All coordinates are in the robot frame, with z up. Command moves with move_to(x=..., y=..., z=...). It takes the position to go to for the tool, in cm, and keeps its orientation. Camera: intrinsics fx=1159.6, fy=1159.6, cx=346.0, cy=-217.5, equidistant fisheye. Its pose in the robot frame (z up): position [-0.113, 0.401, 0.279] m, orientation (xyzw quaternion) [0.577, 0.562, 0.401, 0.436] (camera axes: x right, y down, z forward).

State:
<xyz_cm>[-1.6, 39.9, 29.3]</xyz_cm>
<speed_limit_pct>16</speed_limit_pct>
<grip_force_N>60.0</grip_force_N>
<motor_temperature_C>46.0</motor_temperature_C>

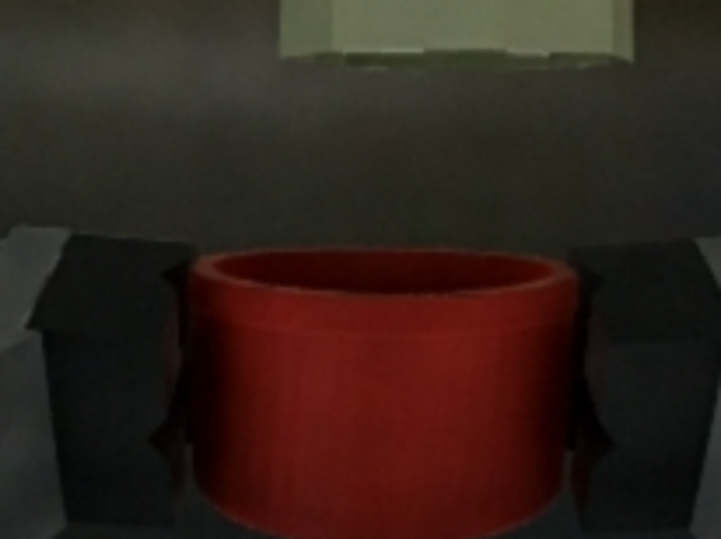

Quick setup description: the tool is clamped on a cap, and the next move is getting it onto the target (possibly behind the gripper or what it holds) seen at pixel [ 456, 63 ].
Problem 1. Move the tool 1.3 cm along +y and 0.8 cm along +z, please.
move_to(x=-1.6, y=41.2, z=30.1)
